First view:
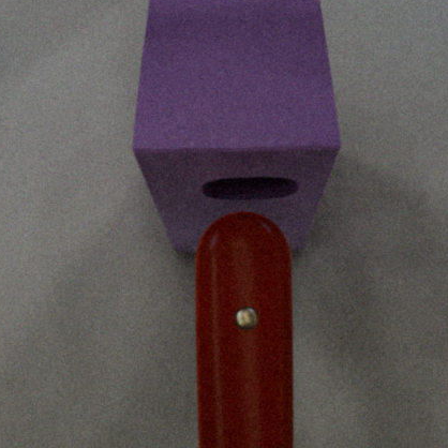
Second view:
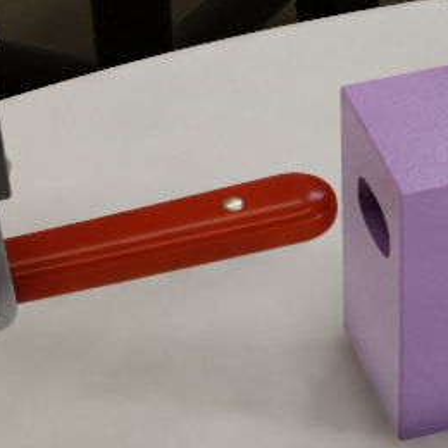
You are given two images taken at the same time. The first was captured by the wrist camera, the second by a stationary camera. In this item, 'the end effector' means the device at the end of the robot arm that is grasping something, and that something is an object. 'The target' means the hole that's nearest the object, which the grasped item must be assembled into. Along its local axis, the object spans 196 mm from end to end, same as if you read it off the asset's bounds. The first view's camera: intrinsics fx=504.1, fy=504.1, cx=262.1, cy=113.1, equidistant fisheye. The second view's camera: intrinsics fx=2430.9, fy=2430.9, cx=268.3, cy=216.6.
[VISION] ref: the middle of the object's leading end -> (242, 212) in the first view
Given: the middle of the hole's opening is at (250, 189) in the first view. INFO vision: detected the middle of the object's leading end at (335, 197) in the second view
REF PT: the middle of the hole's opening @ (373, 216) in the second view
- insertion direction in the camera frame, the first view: [-0.04, -0.85, 0.53]
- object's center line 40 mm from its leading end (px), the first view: (247, 431)
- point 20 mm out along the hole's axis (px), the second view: (274, 237)
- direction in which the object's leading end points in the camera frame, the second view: [0.96, -0.24, 0.15]
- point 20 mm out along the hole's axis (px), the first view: (253, 286)
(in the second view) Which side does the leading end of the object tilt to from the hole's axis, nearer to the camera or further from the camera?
nearer
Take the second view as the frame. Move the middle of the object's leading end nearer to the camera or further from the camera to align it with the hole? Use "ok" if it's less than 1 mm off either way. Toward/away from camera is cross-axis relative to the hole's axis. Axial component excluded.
further
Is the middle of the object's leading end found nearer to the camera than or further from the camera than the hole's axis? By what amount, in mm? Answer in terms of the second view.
nearer, 2 mm
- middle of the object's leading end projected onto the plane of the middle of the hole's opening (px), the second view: (370, 190)
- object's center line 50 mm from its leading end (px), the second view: (82, 262)
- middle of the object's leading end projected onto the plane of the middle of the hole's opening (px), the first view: (241, 178)
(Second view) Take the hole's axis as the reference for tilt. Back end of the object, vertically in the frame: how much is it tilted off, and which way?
3°, down
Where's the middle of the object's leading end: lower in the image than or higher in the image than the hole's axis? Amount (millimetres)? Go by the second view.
higher, 5 mm
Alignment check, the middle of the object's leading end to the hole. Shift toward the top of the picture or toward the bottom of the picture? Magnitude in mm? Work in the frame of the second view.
down, 5 mm
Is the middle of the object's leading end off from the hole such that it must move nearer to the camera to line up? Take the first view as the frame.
no
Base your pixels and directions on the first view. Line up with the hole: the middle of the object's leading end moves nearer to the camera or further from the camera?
further
